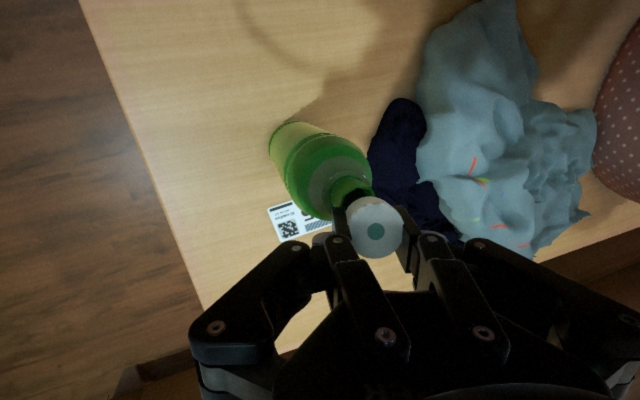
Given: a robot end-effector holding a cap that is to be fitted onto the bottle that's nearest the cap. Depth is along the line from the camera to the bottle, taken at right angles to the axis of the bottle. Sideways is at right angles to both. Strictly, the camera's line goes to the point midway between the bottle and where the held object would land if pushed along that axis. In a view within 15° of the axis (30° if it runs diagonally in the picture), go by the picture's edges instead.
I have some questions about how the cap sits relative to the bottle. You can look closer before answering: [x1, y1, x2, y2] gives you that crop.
[310, 160, 420, 270]
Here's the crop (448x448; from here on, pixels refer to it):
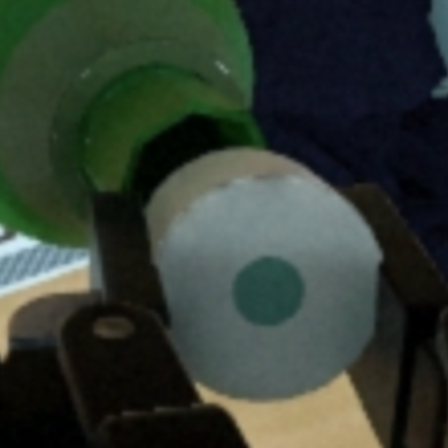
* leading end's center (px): (238, 250)
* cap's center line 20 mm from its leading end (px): (267, 290)
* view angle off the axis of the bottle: 31 degrees
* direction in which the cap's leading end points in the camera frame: [-0.02, -0.18, 0.98]
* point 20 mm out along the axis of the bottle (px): (257, 235)
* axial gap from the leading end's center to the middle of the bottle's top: 7 mm
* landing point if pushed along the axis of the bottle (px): (218, 231)
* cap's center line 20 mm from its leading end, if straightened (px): (304, 312)

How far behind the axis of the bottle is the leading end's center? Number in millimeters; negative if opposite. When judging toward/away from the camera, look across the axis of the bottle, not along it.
8

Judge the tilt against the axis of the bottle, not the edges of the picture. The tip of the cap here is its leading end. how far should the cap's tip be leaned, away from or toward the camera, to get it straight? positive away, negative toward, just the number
-17°
